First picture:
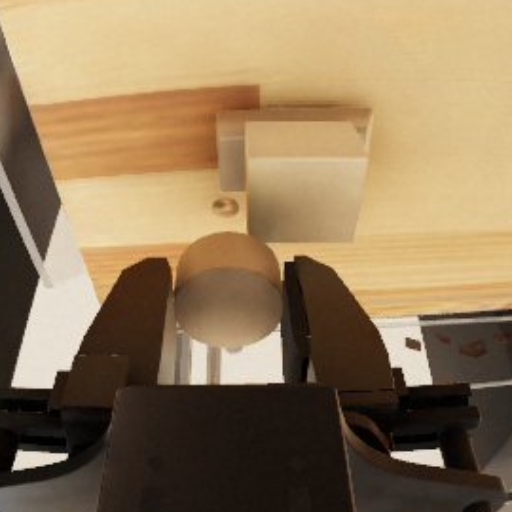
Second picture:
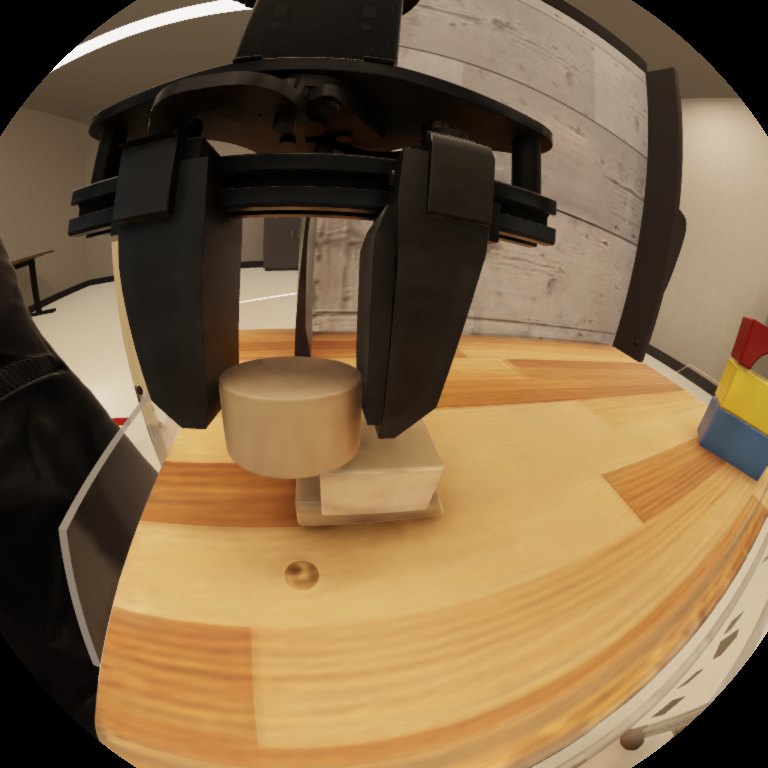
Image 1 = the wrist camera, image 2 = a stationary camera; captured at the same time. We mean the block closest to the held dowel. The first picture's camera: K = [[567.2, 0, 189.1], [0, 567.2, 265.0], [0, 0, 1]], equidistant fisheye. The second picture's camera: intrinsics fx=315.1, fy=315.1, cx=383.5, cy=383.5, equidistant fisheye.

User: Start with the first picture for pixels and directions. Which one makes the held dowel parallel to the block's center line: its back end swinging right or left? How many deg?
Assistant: Left, 1°

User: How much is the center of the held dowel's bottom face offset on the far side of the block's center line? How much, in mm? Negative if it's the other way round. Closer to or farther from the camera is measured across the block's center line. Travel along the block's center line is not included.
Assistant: +14

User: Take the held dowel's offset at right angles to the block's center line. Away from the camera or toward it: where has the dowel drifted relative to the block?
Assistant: Away from it

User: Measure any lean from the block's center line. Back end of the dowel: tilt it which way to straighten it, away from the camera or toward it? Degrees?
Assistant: Away from the camera, 10°
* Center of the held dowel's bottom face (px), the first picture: [228, 273]
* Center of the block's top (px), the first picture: [305, 204]
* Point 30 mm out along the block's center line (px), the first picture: [317, 298]
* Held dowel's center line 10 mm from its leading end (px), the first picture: [228, 298]
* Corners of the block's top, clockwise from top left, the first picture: [246, 158], [370, 158], [353, 244], [246, 245]
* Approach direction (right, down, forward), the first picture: [0.05, -0.75, 0.66]
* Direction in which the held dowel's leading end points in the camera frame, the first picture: [0.05, -0.62, 0.78]
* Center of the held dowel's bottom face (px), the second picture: [293, 441]
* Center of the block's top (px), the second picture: [375, 431]
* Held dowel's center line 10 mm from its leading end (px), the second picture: [291, 395]
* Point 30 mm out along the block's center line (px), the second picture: [386, 320]
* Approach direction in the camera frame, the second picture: [-0.09, 0.88, 0.47]
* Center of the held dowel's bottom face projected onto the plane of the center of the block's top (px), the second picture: [296, 474]
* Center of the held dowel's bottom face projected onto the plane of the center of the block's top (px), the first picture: [228, 247]

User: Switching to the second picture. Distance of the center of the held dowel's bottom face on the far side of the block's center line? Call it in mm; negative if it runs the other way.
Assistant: -16

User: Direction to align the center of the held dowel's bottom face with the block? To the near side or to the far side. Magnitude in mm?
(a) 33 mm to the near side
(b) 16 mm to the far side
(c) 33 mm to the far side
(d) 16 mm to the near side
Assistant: b
